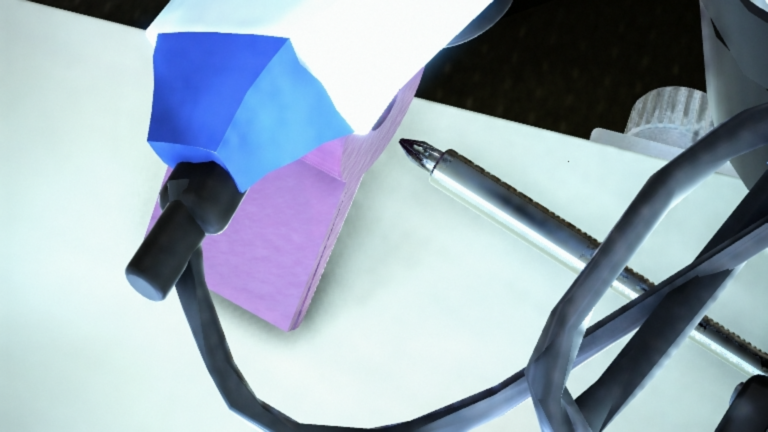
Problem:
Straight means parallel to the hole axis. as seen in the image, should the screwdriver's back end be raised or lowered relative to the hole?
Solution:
it should be raised.
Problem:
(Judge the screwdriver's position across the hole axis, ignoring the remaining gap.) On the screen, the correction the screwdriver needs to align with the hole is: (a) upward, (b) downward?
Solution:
(a) upward
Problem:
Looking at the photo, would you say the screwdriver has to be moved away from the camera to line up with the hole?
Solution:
No
